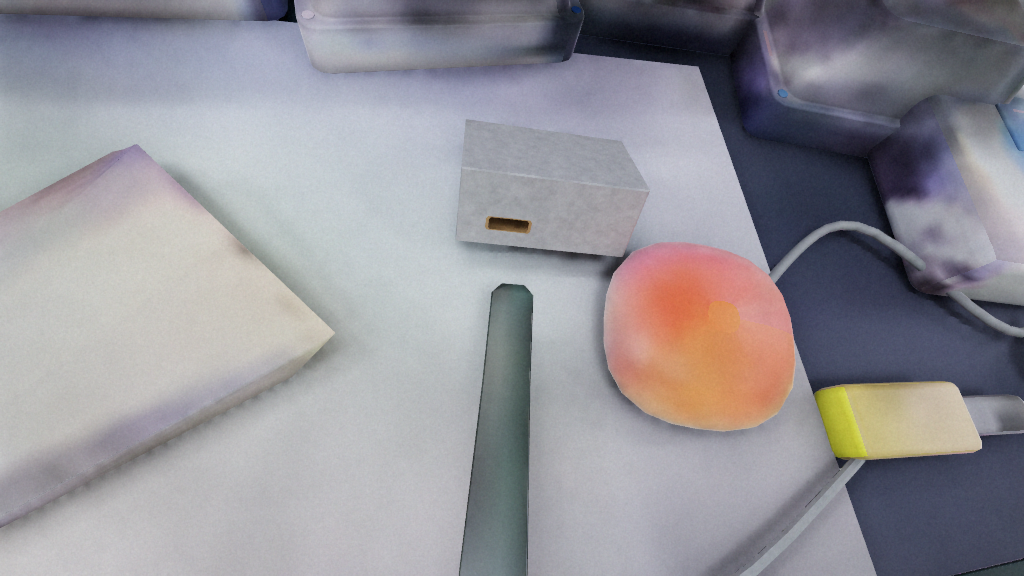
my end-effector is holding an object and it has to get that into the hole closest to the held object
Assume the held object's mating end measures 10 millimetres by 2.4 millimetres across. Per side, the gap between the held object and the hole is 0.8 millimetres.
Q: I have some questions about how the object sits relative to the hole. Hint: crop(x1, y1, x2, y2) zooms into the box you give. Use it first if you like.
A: crop(400, 190, 650, 440)
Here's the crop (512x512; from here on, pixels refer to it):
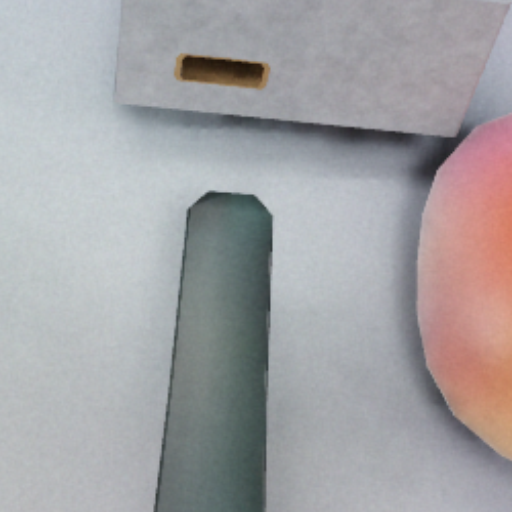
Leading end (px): (231, 197)
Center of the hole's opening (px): (222, 71)
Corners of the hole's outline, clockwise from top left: (183, 54), (265, 63), (259, 87), (179, 79)
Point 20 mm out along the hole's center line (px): (228, 159)
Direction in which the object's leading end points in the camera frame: [0.06, -0.80, 0.59]
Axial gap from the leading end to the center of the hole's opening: 27.4 mm
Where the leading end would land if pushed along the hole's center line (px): (221, 70)
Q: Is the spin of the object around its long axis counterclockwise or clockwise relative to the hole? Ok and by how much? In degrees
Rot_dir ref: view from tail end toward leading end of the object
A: Counterclockwise, 5°
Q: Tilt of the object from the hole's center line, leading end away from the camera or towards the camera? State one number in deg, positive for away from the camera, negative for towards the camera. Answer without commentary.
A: -12
